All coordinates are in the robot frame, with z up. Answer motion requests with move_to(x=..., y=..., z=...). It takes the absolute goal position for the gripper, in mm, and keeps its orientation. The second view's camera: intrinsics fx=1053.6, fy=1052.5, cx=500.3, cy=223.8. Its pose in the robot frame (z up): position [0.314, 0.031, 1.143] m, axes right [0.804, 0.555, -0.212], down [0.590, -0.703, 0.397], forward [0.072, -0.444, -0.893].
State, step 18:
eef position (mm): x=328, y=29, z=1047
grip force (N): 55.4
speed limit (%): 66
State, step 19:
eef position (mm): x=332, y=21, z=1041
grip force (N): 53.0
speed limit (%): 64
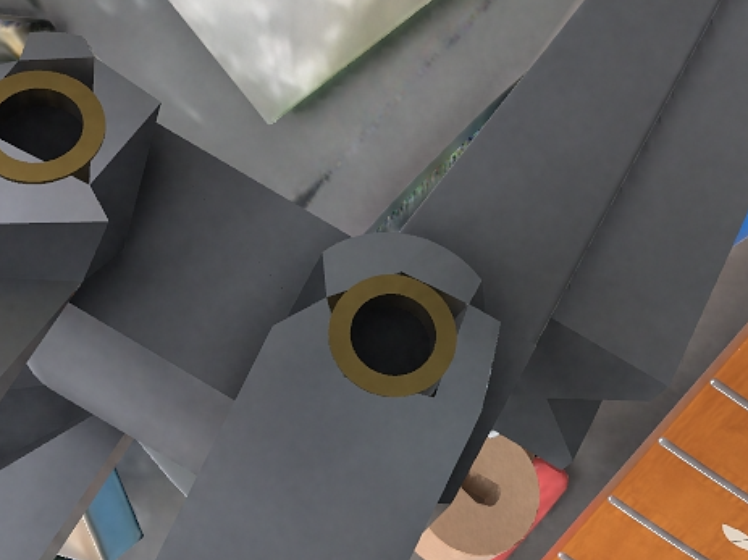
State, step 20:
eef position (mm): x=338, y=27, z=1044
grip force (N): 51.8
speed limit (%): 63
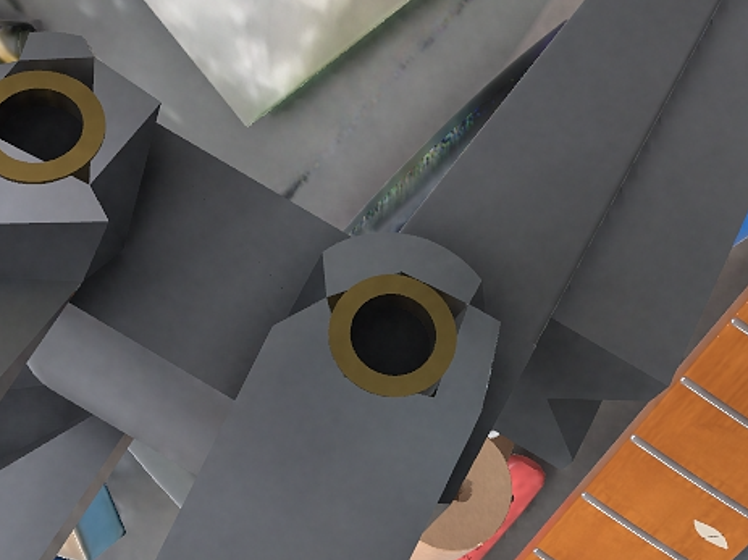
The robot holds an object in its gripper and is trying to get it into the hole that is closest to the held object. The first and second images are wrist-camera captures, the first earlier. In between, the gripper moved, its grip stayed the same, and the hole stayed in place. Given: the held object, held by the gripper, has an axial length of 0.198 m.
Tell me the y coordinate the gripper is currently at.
27 mm

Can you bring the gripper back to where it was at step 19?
move_to(x=332, y=21, z=1041)
